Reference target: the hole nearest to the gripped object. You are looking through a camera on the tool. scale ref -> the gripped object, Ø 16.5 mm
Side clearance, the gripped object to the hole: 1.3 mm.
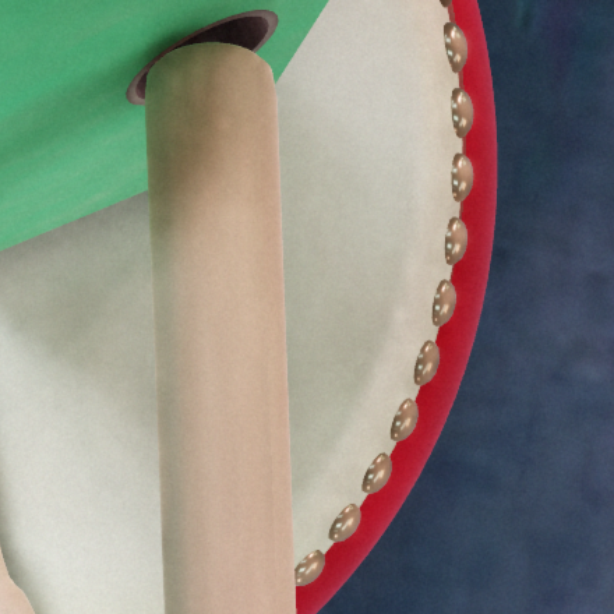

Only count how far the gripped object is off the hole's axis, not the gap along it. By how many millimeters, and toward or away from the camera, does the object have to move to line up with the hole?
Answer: 7 mm away from the camera.
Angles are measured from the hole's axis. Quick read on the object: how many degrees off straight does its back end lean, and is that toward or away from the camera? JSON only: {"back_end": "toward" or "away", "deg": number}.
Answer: {"back_end": "toward", "deg": 13}
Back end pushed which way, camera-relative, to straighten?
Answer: Away from the camera.
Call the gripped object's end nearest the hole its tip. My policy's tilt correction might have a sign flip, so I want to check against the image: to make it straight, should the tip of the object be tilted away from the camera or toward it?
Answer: The tip should be tilted toward the camera.
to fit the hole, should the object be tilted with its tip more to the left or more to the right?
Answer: left
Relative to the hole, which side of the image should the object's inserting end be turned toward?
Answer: Left
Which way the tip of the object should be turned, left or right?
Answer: It should be turned to the left.
